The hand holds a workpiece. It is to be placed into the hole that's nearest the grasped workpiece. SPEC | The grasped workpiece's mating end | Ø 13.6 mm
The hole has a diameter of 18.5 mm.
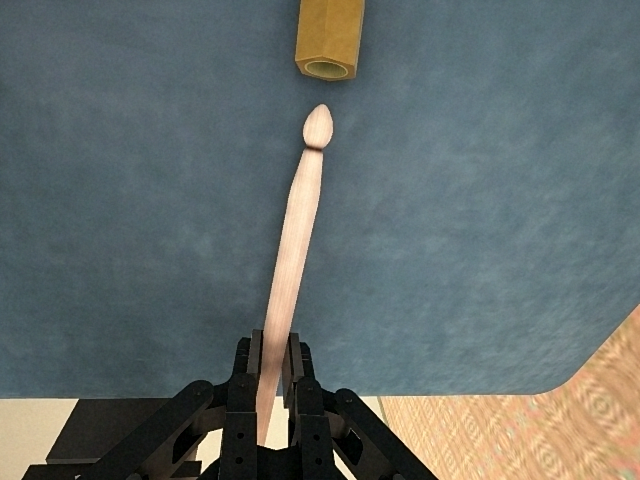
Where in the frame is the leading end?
[323, 104]
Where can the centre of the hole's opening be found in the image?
[326, 70]
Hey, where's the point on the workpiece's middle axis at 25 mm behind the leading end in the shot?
[312, 159]
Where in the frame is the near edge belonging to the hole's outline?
[327, 62]
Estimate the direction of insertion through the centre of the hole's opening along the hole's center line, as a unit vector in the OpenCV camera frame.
[0.12, -0.98, -0.17]
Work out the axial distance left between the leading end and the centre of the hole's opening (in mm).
16.9
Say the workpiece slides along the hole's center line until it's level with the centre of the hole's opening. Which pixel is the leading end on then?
[328, 63]
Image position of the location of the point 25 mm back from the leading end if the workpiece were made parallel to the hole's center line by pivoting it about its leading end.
[316, 160]
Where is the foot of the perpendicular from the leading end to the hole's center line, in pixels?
[321, 108]
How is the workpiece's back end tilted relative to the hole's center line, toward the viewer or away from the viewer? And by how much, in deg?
10° away
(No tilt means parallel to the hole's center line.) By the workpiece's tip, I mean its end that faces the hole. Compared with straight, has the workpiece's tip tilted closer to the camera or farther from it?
Closer to the camera.
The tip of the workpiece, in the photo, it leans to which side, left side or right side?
right
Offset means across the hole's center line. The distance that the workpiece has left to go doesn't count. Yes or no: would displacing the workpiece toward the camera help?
No
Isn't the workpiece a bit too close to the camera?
Yes
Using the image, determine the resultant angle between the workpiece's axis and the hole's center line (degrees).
11
